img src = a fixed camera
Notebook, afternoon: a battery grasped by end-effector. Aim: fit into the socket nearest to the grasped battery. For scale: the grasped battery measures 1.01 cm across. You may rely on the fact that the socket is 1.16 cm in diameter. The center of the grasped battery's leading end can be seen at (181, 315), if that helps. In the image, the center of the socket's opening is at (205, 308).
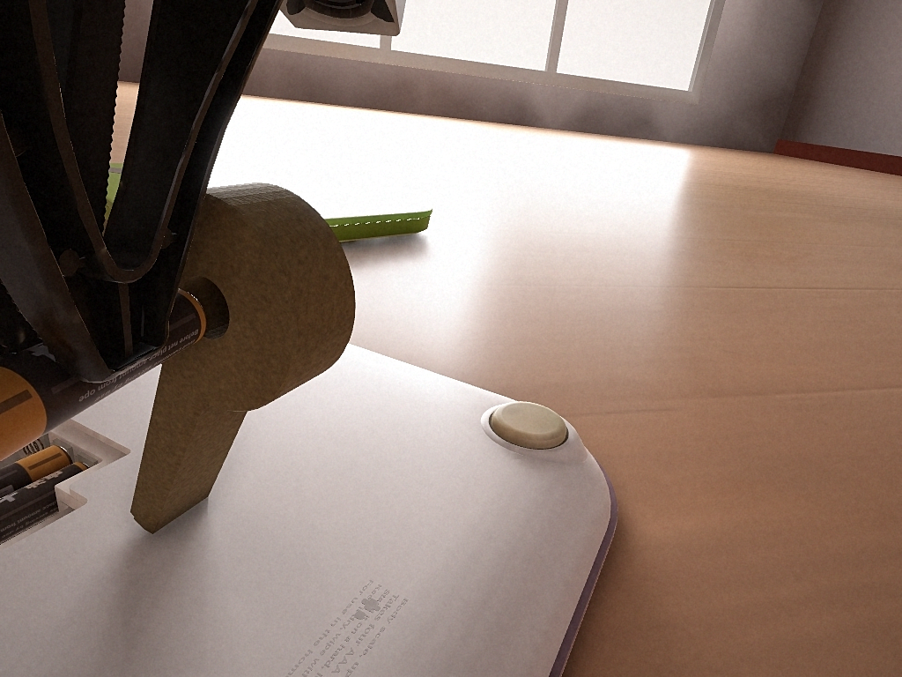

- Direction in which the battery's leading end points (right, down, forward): [0.20, -0.36, 0.91]
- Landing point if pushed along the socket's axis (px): (205, 307)
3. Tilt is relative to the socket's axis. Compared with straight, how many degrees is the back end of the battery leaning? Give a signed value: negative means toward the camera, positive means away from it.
-13°
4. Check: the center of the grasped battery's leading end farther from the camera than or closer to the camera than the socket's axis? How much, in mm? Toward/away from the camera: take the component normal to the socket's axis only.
Closer, 0.2 mm
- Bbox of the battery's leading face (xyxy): [154, 286, 209, 342]
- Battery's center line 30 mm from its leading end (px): (28, 394)
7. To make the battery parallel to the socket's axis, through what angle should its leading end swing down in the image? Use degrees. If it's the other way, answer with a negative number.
+6
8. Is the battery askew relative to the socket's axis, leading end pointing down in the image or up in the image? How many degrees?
Up, 6°
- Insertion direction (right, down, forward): [0.44, -0.31, 0.84]
